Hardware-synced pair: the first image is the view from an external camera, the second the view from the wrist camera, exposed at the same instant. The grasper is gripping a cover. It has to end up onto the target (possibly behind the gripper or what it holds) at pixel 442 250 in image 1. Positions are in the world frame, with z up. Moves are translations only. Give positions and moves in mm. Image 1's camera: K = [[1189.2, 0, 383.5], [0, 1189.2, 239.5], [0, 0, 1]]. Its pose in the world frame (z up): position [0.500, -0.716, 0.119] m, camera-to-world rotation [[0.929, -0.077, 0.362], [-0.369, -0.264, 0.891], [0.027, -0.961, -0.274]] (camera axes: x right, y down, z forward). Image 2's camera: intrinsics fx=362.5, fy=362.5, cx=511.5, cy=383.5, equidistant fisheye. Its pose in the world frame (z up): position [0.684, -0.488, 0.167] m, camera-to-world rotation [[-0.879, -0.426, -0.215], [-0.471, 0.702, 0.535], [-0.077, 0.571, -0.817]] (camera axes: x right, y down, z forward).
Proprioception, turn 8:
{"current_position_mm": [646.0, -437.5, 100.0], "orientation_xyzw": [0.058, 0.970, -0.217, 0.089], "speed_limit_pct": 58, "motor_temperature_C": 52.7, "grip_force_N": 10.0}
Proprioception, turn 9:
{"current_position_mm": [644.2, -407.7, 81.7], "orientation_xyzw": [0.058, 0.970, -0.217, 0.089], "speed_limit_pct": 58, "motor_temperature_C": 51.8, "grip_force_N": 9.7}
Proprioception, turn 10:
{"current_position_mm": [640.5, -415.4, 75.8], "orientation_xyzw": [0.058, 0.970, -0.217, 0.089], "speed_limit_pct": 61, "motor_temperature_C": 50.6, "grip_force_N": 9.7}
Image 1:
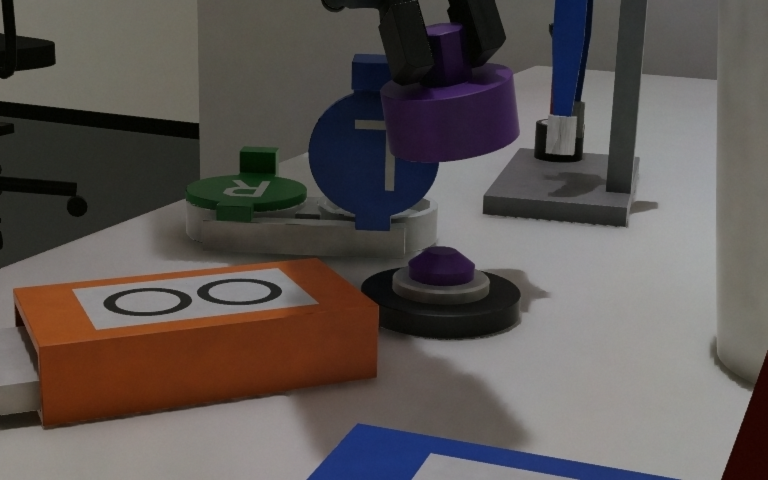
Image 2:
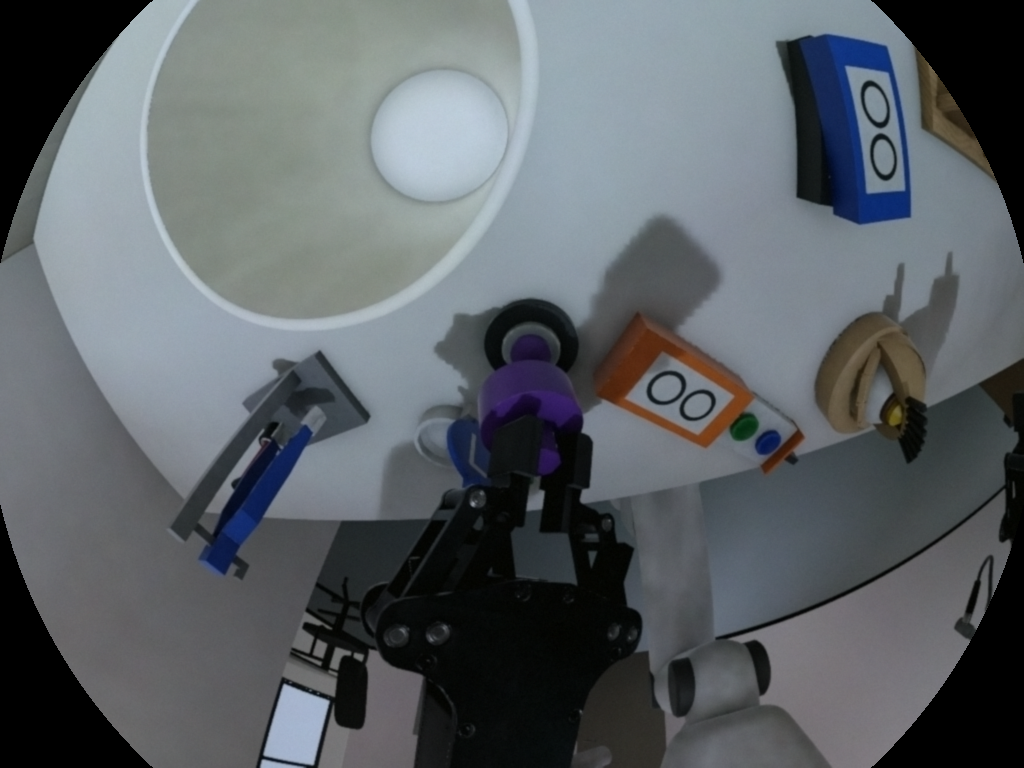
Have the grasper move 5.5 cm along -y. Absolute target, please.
[640.5, -470.4, 75.8]
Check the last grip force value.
9.7 N
